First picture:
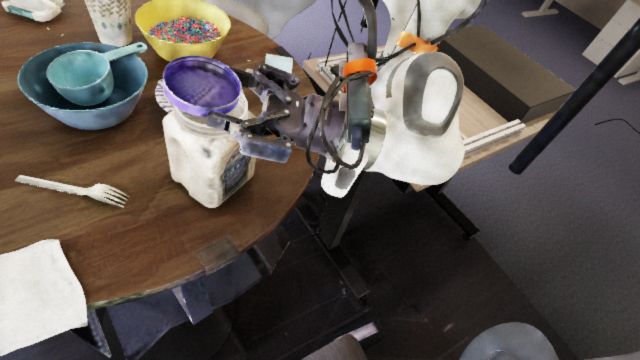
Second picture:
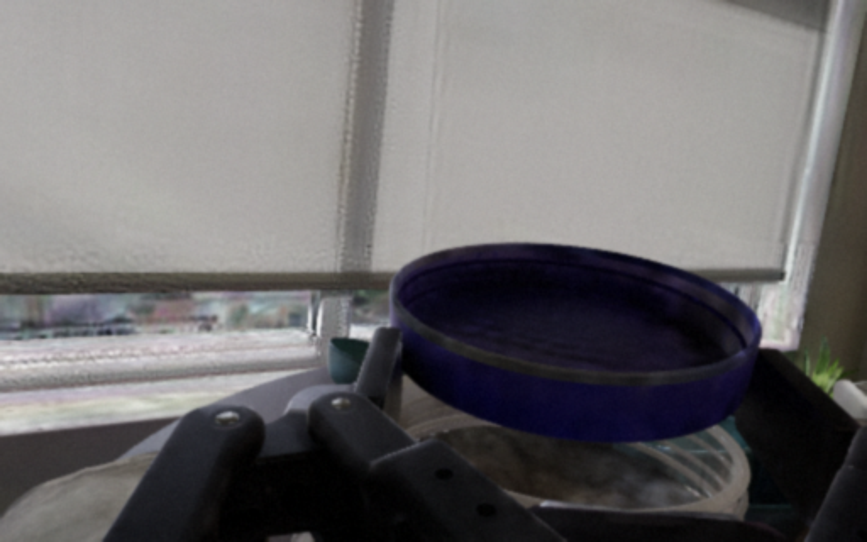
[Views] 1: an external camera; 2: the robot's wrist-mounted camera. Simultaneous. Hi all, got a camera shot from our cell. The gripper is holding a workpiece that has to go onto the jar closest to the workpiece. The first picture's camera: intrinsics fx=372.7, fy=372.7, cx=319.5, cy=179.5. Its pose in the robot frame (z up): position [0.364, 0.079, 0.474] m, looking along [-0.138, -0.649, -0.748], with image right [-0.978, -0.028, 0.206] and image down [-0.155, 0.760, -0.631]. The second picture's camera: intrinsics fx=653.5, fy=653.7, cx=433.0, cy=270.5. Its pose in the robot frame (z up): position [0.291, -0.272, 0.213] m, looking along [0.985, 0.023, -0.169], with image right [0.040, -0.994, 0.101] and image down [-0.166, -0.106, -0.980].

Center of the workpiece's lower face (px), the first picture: [202, 90]
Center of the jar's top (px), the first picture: [211, 102]
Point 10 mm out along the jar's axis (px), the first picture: [211, 95]
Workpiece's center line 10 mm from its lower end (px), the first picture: [203, 84]
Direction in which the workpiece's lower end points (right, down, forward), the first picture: [-0.35, 0.56, 0.75]
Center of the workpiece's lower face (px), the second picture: [560, 349]
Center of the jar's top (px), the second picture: [555, 417]
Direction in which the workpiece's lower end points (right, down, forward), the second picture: [-0.05, 0.95, 0.31]
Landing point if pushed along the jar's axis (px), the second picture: [553, 400]
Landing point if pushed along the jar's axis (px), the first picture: [202, 99]

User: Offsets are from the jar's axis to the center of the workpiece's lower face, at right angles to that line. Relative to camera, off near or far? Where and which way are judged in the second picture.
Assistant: Far

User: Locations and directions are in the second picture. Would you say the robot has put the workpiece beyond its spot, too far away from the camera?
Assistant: Yes

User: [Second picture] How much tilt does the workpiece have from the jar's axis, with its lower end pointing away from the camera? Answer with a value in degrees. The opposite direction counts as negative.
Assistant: 9

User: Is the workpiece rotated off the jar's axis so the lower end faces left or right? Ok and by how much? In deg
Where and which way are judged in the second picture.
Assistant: 1 degree right

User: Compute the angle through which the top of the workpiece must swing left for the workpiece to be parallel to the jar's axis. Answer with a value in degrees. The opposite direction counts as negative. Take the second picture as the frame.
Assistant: -1

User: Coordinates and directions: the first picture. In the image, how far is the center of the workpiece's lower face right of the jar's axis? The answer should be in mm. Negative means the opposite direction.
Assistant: -11.4

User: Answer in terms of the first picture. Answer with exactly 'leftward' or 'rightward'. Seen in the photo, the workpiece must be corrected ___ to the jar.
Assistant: rightward

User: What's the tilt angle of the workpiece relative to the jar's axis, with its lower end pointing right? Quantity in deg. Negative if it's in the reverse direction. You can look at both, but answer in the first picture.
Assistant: -8

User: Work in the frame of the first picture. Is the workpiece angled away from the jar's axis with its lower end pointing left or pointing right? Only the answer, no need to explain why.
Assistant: Left
